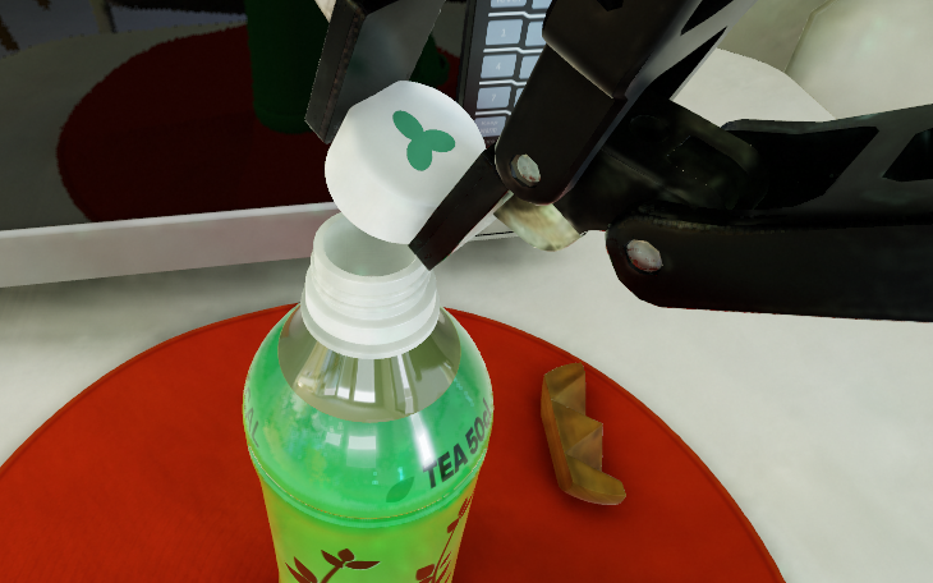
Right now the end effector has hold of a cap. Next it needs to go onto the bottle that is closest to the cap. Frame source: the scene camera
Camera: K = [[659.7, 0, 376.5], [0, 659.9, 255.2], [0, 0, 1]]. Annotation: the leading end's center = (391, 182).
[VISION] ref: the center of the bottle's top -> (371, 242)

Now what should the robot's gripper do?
Swing the cap's top 19° left and 19° away from the camera, pivoting on its leading end. Shift the cap 3.9 mm left and 8.6 mm toward the camera. Then guide it straight on.
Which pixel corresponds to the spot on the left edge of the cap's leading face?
(323, 167)
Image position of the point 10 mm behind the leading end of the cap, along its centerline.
(409, 157)
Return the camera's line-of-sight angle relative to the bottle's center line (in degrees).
49
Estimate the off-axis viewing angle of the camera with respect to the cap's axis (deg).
39
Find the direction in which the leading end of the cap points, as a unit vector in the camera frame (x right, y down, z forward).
[-0.33, 0.43, 0.84]
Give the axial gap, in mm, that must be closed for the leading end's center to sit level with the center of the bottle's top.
9.7 mm
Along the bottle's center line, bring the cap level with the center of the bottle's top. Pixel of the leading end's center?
(390, 217)
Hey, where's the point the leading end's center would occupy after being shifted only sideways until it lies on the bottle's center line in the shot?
(372, 206)
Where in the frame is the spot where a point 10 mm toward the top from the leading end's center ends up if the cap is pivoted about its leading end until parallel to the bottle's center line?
(393, 143)
